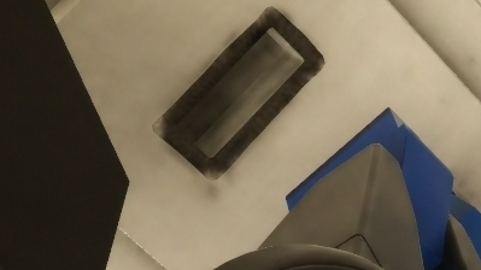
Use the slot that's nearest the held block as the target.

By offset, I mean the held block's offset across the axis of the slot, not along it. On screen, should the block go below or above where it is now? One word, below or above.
above
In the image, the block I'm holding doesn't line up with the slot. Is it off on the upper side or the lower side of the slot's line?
lower
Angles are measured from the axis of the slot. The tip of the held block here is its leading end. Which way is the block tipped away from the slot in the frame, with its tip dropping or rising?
rising
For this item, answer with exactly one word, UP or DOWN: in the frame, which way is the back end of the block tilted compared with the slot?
DOWN
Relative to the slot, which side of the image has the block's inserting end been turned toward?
Right
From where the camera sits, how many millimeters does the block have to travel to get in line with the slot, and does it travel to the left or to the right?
10 mm, to the left
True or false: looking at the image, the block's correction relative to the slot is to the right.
False
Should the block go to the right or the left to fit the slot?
It should go to the left.
